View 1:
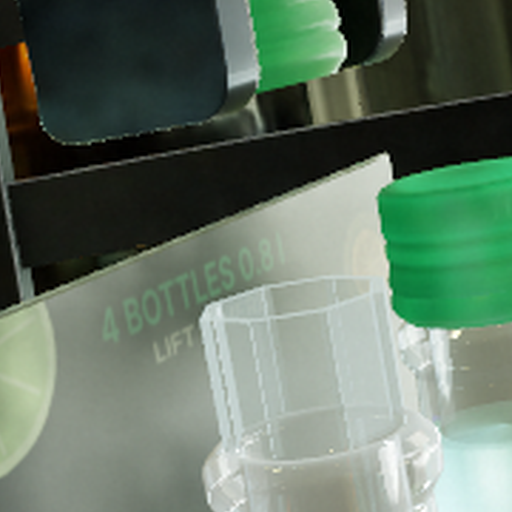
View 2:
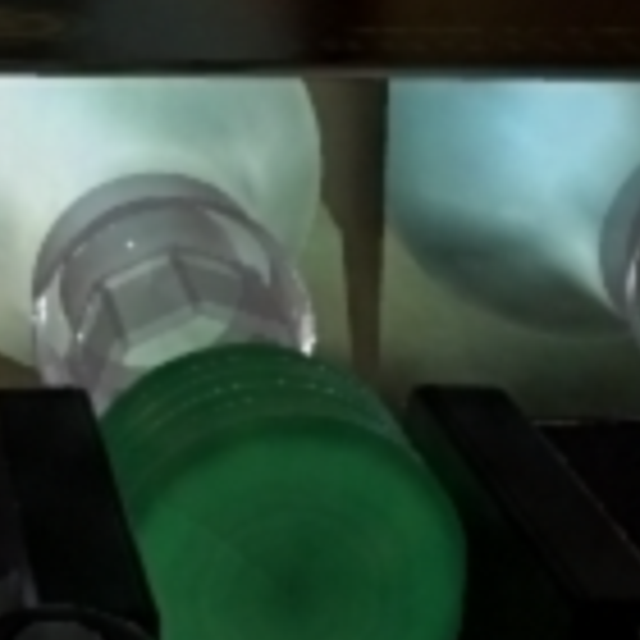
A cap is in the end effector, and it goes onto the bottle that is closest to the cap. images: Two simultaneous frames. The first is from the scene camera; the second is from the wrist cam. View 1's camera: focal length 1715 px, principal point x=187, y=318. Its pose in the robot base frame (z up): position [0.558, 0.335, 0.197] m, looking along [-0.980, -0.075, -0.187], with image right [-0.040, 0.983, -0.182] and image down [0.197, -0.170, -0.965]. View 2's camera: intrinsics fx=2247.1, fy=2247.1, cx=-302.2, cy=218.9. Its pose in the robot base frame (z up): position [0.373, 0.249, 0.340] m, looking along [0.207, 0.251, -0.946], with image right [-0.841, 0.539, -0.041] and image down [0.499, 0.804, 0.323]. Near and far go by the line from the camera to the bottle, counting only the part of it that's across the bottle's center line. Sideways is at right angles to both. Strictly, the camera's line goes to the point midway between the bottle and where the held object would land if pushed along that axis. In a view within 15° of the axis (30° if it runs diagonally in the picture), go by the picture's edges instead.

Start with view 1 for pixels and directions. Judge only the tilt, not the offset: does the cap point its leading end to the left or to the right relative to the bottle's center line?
right

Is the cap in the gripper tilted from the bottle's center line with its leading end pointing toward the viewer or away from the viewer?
toward

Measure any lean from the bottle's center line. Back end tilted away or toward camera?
away

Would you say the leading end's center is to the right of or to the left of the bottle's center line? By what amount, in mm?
left, 3.0 mm

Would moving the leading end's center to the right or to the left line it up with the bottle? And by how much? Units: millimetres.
right, 3.0 mm

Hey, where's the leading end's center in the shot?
x=228, y=98

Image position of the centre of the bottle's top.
x=293, y=297

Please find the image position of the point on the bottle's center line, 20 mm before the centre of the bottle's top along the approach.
x=259, y=106

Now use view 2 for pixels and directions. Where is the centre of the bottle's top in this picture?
x=205, y=412

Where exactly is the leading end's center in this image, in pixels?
x=235, y=495

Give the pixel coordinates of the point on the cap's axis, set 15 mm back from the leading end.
x=279, y=577

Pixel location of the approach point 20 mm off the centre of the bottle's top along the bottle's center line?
x=251, y=518

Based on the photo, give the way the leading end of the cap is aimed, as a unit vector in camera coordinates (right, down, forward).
[0.03, -0.25, 0.97]

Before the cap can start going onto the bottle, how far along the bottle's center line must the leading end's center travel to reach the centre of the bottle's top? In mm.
21.3 mm

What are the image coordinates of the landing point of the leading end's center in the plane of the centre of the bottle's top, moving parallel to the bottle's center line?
x=188, y=384

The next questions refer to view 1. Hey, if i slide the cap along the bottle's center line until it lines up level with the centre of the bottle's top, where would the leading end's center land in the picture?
x=265, y=302

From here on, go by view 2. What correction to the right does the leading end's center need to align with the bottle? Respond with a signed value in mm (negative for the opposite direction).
0.4
